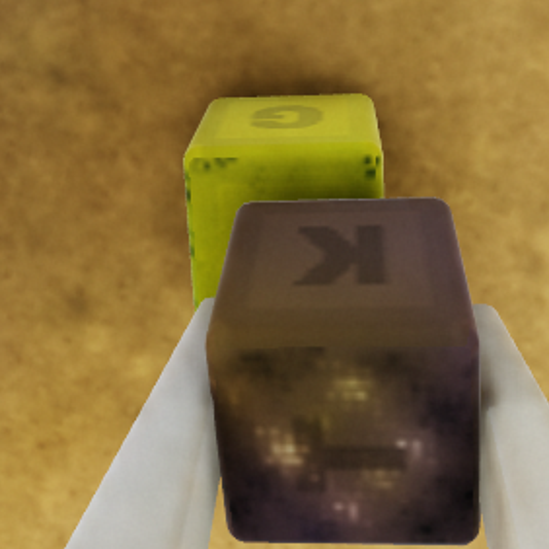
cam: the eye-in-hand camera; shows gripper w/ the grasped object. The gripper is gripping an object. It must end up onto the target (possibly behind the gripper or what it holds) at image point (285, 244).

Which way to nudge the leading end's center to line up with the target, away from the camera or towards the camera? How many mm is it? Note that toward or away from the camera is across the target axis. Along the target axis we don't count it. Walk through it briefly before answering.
Leading end at (346, 284), target at (285, 244)
Gap along the axis ≈ 4.7 mm
Pushed straight on, it lands at (346, 271)
Its miss has a component of 23.8 px away from the camera
Scale that way ≈ 5.1 px/mm
Offset = 23.8 / 5.1 = 4.7 mm
Answer: 4.7 mm towards

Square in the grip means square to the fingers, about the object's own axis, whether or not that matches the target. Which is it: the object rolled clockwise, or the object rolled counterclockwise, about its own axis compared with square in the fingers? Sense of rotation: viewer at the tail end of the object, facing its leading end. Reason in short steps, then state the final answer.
Across its leading end, its midline runs from (246, 285) to (449, 282)
Square in the fingers, that would run from (246, 281) to (448, 286)
So it's rolled about 3° counterclockwise
Answer: Counterclockwise

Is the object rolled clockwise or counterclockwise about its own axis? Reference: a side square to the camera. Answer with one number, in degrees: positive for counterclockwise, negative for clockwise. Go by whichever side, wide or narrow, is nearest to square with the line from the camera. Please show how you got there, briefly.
Across its leading end, its midline runs from (246, 285) to (449, 282)
Square to the camera, that would run from (246, 281) to (448, 287)
So it's rolled about 3° counterclockwise
Answer: +3

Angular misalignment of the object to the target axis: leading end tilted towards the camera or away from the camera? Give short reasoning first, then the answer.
Leading end at (346, 284)
30 mm back along its center line: (346, 414)
If it were straight, that would be at (350, 390)
The difference has a component of 25.4 px away from the camera
At about 6.34 px/mm, that's 25.4 / 6.34 = 4.0 mm
Its tail end leans asin(4.0 / 30) = 8° that way, so its leading end points towards the camera
Answer: Towards

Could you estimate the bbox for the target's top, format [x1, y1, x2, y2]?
[183, 149, 384, 333]

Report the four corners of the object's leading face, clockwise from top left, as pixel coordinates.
(237, 197), (447, 192), (450, 366), (254, 367)
